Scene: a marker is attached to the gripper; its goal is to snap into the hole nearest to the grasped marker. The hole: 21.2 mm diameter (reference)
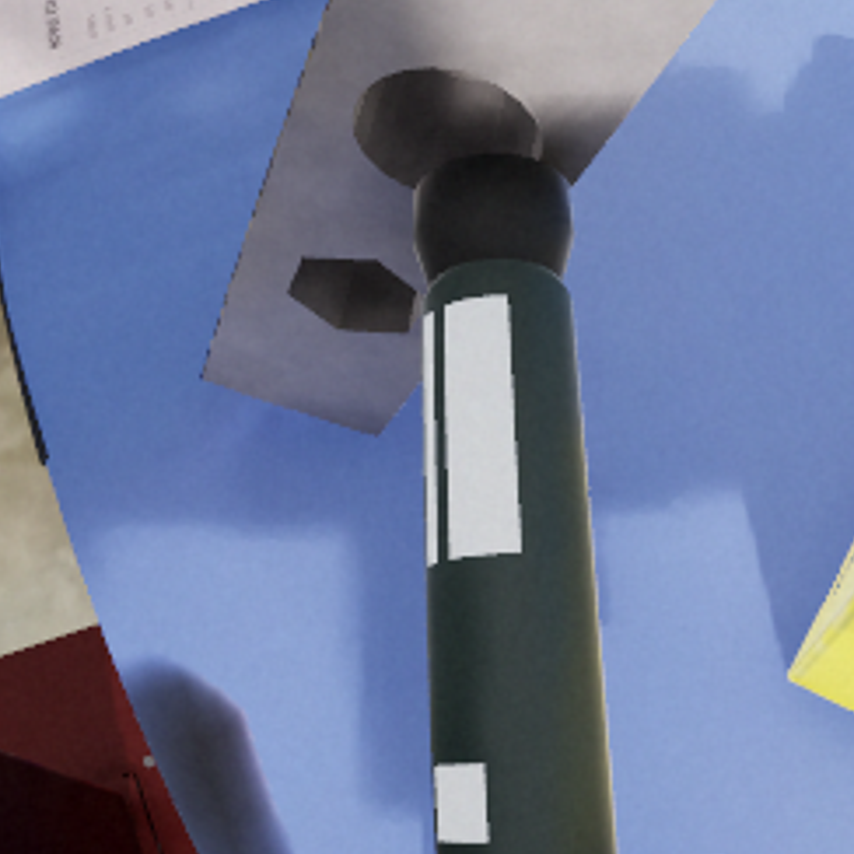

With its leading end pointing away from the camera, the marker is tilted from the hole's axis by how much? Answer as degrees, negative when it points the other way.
-4
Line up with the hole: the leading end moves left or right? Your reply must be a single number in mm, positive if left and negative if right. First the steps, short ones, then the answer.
Leading end at [491, 183], hole at [446, 137]
Gap along the axis ≈ 1.3 mm
Pushed straight in, it lands at [493, 174]
Its miss has a component of 53.7 px right
Scale that way ≈ 8.94 px/mm
Offset = 53.7 / 8.94 = 6.0 mm
Answer: 6.0
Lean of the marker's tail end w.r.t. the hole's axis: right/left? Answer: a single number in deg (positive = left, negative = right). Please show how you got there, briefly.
Leading end at [491, 183]
50 mm back along its center line: [513, 637]
If it were straight, that would be at [412, 620]
The difference has a component of 106.1 px right
At about 11.14 px/mm, that's 106.1 / 11.14 = 9.5 mm
Its tail end leans asin(9.5 / 50) = 11° that way, so its leading end points left
Answer: -11
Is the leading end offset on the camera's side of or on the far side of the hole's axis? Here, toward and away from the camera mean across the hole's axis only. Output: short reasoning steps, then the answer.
Leading end at [491, 183], hole at [446, 137]
Gap along the axis ≈ 1.3 mm
Pushed straight in, it lands at [493, 174]
Its miss has a component of 26.1 px away from the camera
Scale that way ≈ 5.76 px/mm
Offset = 26.1 / 5.76 = 4.5 mm
Answer: Far side
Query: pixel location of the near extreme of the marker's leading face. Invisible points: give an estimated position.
[503, 141]
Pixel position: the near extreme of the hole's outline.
[458, 70]
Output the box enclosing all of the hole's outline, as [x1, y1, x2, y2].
[352, 68, 541, 198]
